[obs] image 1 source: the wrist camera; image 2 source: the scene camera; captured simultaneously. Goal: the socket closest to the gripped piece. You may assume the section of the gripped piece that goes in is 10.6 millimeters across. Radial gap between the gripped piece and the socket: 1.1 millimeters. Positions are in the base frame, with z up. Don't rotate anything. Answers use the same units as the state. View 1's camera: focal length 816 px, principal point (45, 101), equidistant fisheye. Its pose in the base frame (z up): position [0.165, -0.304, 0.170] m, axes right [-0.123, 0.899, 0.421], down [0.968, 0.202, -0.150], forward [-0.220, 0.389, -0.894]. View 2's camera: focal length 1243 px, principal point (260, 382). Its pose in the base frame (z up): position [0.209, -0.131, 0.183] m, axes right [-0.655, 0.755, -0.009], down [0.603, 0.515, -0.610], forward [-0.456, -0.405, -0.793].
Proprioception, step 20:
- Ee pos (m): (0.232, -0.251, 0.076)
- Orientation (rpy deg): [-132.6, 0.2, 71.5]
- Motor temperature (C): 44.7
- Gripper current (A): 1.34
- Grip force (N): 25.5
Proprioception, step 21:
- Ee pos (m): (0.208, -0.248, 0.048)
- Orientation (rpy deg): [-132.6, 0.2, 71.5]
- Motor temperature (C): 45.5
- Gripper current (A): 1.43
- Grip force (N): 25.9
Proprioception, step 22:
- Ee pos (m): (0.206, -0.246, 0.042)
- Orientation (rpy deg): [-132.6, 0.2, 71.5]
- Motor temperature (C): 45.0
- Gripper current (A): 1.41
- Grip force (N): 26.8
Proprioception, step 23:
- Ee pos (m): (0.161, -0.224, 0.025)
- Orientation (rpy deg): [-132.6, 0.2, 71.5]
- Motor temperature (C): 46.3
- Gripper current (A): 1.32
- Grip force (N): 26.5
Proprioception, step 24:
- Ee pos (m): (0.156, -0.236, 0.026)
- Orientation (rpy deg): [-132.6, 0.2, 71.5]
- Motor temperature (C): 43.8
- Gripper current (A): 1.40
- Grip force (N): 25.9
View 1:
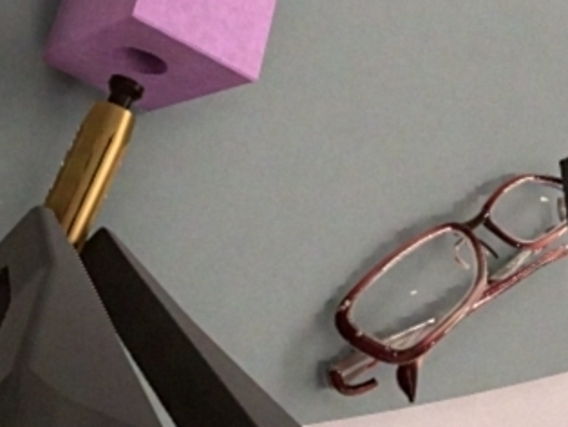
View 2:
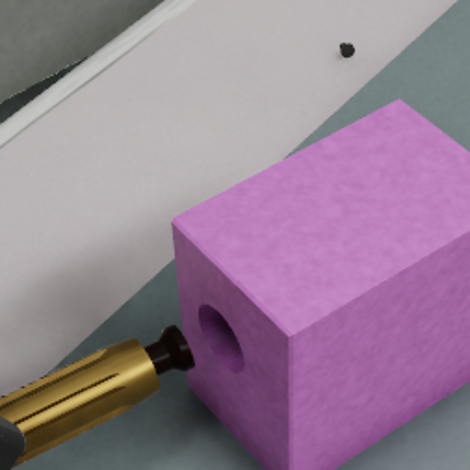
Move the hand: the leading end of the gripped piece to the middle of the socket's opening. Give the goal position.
(0.150, -0.233, 0.025)
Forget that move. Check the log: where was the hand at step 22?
(0.206, -0.246, 0.042)
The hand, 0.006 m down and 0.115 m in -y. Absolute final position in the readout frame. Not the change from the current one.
(0.156, -0.351, 0.020)
